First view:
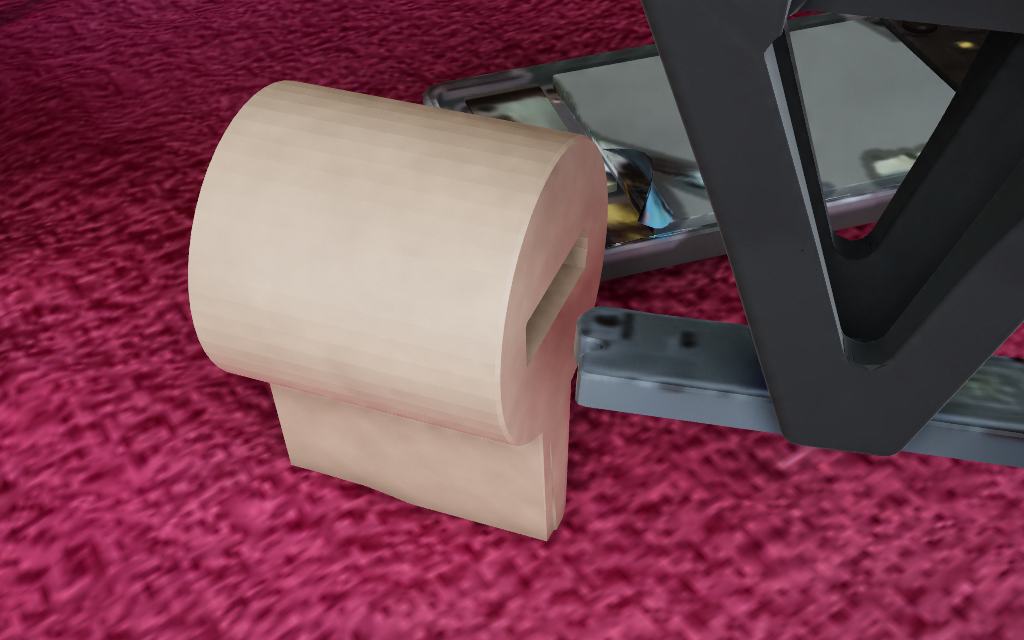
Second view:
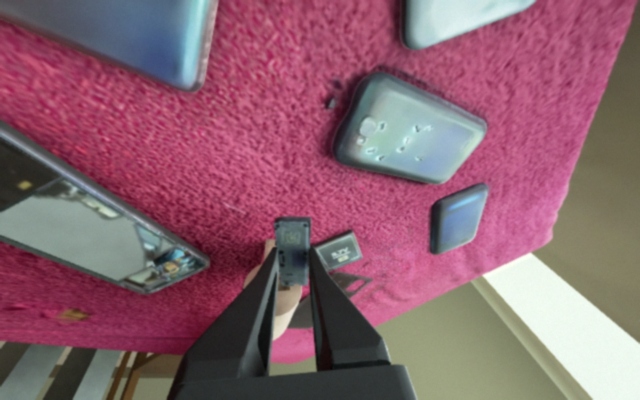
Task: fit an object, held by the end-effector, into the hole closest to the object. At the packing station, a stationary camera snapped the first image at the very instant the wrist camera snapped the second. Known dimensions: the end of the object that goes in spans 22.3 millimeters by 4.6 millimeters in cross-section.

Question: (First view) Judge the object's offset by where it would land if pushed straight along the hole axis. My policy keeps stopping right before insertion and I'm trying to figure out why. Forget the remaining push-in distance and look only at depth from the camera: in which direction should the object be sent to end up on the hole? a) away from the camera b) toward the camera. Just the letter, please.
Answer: a
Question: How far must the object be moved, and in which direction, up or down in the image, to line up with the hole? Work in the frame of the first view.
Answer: 7.4 mm up
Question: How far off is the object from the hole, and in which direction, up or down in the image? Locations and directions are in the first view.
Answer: 7.4 mm down
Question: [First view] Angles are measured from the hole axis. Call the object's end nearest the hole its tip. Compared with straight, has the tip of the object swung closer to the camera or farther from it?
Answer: closer
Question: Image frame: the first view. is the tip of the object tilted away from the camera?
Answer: no
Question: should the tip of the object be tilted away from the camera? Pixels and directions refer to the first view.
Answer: yes
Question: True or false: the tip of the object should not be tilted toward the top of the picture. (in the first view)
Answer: False
